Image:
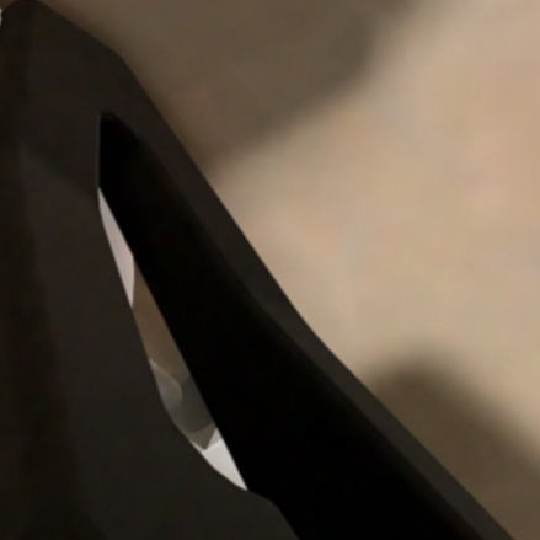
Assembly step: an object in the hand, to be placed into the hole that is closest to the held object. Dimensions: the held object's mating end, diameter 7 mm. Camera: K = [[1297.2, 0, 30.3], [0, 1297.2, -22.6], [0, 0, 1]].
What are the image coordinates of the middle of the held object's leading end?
(156, 409)
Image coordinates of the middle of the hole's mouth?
(202, 396)
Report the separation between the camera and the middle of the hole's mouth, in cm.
14.2 cm
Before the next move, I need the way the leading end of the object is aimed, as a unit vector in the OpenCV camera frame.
[0.69, 0.65, 0.30]
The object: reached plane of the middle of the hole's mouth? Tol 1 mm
Yes
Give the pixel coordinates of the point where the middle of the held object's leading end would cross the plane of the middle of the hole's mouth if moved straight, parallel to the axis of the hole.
(159, 412)
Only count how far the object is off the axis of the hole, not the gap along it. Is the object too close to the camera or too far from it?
Too far
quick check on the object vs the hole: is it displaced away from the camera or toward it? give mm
away from the camera, 4 mm
